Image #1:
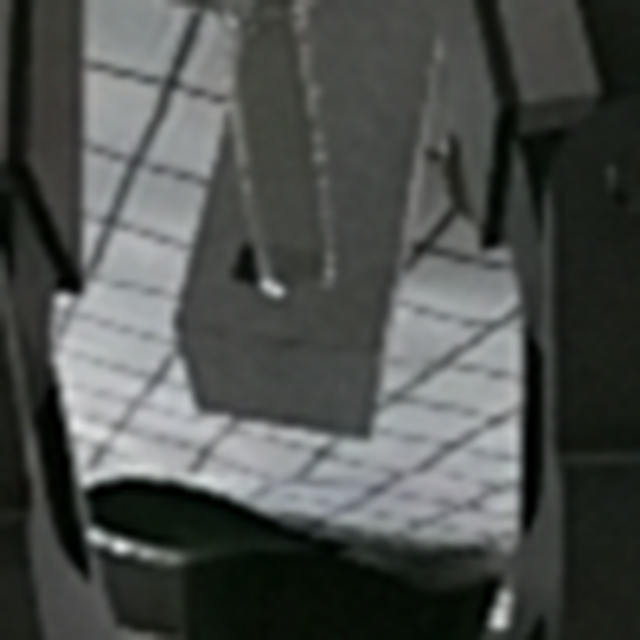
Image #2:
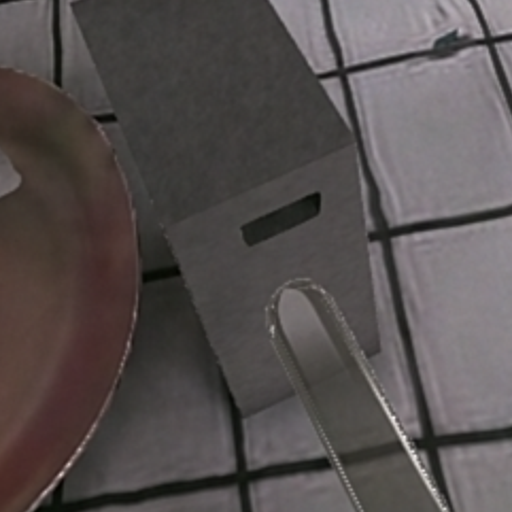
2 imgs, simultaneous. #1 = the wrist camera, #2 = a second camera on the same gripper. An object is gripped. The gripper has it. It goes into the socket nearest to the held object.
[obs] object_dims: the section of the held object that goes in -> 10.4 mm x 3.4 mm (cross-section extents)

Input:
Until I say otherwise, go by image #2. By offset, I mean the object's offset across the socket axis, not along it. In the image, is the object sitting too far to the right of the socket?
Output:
No
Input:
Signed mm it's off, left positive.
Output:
4.1 mm
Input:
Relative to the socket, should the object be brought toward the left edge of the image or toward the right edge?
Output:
It should be brought toward the right edge.
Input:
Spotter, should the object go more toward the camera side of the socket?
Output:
No
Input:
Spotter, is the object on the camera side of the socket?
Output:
Yes
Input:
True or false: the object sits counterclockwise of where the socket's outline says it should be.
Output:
True.
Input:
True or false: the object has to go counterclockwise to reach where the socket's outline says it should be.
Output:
False.
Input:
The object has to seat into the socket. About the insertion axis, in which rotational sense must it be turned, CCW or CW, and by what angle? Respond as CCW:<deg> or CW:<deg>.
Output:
CW:19
